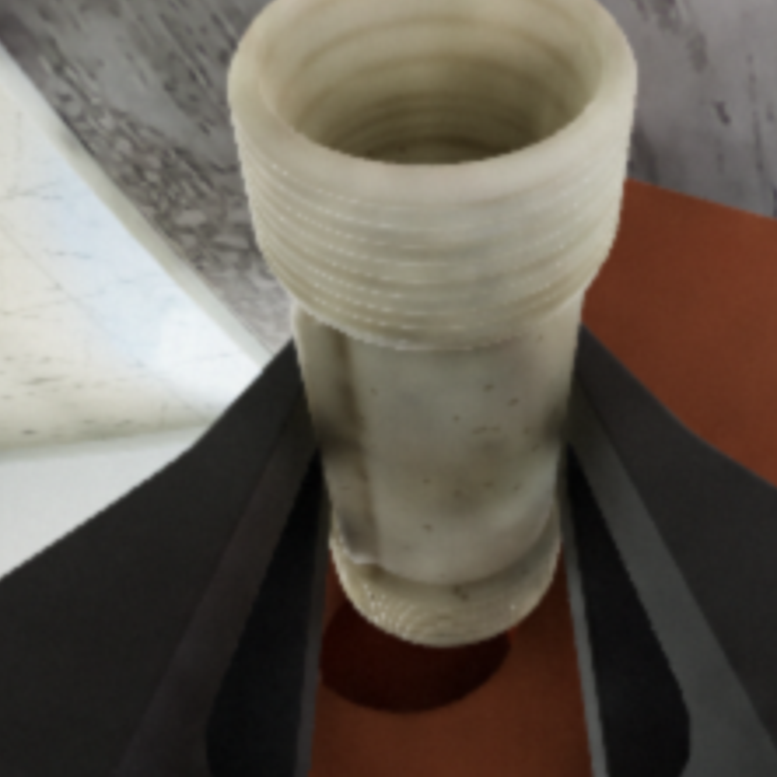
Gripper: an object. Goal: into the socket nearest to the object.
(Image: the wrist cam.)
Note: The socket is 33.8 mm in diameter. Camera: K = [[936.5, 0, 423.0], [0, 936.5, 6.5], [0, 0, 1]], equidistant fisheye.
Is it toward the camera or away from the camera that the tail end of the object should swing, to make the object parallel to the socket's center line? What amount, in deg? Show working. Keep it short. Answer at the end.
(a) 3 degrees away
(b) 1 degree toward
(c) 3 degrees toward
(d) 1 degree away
If it were straight, the object would be seen about 21° from end-on
It's seen about 24° from end-on
Its tail end leans 24 - 21 = 3° away from the camera, so its leading end points toward the camera
Final answer: c
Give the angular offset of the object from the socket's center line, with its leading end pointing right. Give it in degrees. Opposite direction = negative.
-1
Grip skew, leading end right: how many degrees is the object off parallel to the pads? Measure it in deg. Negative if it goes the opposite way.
0
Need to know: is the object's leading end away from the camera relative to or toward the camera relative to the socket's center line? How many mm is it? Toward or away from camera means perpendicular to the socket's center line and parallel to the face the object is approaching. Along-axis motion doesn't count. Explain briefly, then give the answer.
Leading end at (446, 550), socket at (403, 605)
Gap along the axis ≈ 8.5 mm
Pushed straight in, it lands at (447, 570)
Its miss has a component of 30.3 px away from the camera
Scale that way ≈ 6.09 px/mm
Offset = 30.3 / 6.09 = 5.0 mm
Final answer: 5.0 mm away
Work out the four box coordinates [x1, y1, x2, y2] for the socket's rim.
[287, 505, 520, 713]
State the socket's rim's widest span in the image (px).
233
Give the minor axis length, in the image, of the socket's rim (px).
206
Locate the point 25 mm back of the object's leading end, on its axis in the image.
(444, 468)
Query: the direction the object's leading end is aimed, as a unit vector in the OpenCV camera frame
[0.03, 0.84, 0.54]
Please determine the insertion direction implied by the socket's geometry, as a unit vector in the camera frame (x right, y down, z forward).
[0.04, 0.81, 0.59]
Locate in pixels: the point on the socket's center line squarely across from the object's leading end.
(399, 588)
